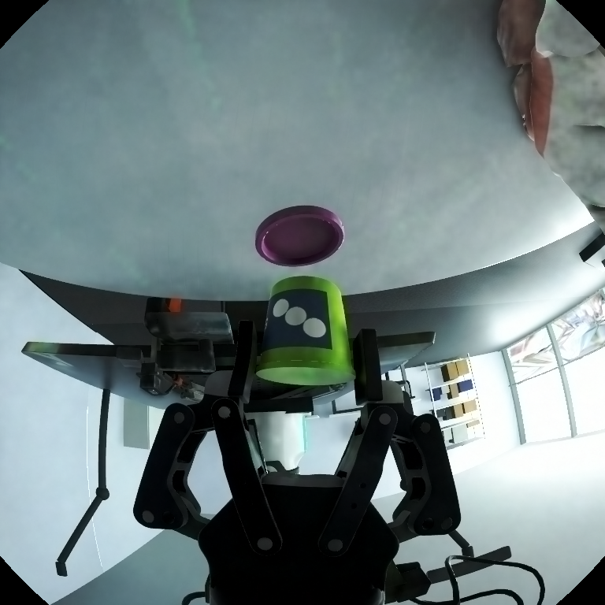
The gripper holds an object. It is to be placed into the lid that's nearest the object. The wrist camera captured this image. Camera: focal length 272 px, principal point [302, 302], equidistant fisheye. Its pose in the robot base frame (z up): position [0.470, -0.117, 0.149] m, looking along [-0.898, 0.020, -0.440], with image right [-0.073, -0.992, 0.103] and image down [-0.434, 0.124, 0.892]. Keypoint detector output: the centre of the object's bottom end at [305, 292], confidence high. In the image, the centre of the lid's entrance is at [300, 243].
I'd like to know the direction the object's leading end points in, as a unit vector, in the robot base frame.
[-0.02, -0.15, -0.99]
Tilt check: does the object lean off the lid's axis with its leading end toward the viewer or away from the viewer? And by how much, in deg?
away, 1°
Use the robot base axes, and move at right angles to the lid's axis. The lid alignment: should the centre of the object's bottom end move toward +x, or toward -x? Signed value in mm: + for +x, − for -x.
10
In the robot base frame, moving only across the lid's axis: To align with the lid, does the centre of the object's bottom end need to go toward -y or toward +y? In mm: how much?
0 mm
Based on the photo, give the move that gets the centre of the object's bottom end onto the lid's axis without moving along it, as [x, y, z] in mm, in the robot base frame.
[9.5, -0.5, 0.0]
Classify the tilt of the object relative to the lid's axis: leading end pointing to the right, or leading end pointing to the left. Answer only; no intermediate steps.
right
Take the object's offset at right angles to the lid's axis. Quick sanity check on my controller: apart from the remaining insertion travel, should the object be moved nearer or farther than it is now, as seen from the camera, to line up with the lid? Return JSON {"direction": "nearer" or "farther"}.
{"direction": "nearer"}
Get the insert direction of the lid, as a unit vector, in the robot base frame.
[0.00, 0.00, -1.00]
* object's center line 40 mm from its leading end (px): [302, 365]
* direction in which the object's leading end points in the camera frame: [0.04, -0.89, 0.45]
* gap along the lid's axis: 26 mm
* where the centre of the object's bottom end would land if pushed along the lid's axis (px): [301, 253]
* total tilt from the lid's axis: 8°
